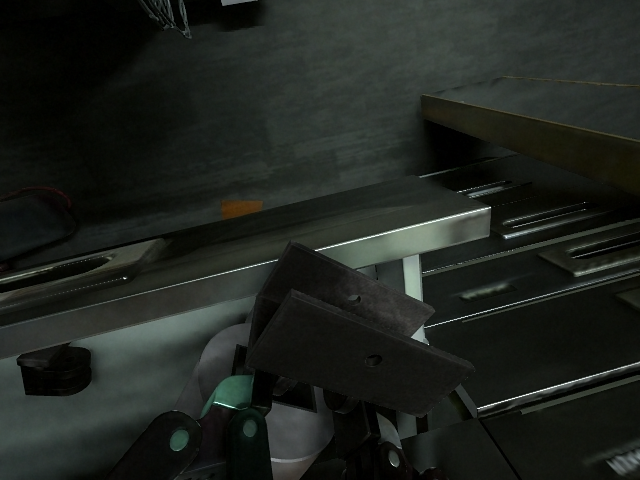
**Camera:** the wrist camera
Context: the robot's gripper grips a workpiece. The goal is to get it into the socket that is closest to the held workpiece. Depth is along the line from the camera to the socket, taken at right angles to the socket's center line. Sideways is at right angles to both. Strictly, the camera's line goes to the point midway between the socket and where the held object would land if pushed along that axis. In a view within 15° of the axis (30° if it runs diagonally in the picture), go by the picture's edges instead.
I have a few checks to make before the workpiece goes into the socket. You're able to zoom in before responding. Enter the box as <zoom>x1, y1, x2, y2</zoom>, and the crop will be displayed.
<zoom>130, 160, 450, 480</zoom>
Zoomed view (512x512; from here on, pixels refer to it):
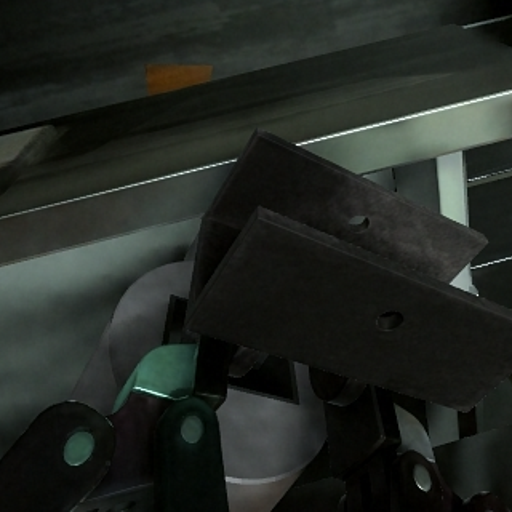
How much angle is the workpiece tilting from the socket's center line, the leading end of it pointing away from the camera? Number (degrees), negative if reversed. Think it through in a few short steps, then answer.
Leading end at [270, 365]
50 mm back along its center line: [372, 238]
If it were straight, that would be at [366, 228]
The difference has a component of 4.6 px towards the camera
At about 1.65 px/mm, that's 4.6 / 1.65 = 2.8 mm
Its back end leans asin(2.8 / 50) = 3° that way, so its leading end points away from the camera
Final answer: 3
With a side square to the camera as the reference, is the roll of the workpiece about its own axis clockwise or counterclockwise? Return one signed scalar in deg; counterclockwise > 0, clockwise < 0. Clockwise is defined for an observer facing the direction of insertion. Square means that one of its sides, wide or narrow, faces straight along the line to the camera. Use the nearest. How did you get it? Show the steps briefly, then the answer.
Across its leading end, its midline runs from [210, 348] to [325, 381]
Square to the camera, that would run from [224, 318] to [320, 416]
So it's rolled about 36° counterclockwise
Final answer: 36
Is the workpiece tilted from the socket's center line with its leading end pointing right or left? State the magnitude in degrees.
2° left
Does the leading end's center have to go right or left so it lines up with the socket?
left
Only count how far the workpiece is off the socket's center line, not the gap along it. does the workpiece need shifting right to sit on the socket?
no
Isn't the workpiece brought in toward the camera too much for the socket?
Yes
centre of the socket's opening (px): [232, 347]
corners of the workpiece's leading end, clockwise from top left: [211, 329], [322, 363], [328, 401], [208, 369]
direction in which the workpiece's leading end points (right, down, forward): [-0.51, 0.79, 0.34]
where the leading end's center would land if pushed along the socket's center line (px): [239, 410]
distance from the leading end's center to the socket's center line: 20.8 mm
